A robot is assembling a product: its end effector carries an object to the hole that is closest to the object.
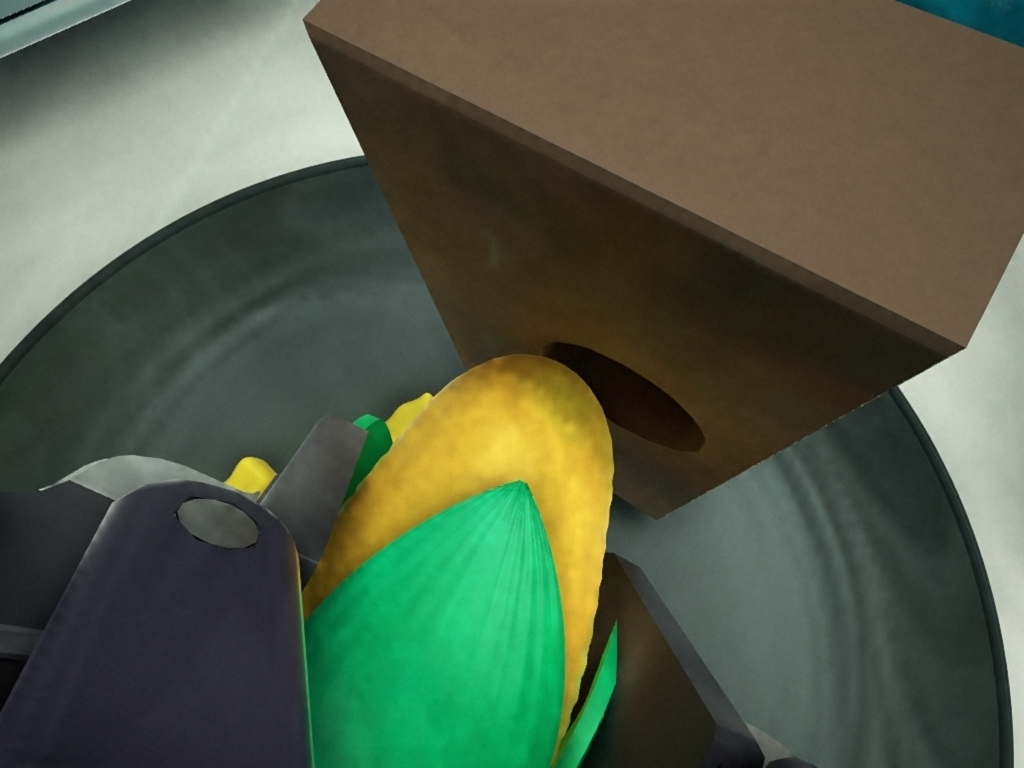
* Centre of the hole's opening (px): (619, 398)
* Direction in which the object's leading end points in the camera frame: [0.38, -0.89, 0.25]
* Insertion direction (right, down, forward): [0.56, -0.80, 0.21]
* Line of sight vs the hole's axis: 73.3 degrees
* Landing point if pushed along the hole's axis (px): (557, 356)
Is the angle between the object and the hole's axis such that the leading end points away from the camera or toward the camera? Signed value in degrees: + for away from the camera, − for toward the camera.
1.2
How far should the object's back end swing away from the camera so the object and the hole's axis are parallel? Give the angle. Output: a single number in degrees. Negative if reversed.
1.2
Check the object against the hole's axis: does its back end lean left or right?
Right
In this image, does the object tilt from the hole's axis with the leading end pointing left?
Yes
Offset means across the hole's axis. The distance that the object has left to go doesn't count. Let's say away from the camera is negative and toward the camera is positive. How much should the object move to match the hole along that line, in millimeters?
-1 mm
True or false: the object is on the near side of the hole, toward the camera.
True
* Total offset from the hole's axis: 11 mm
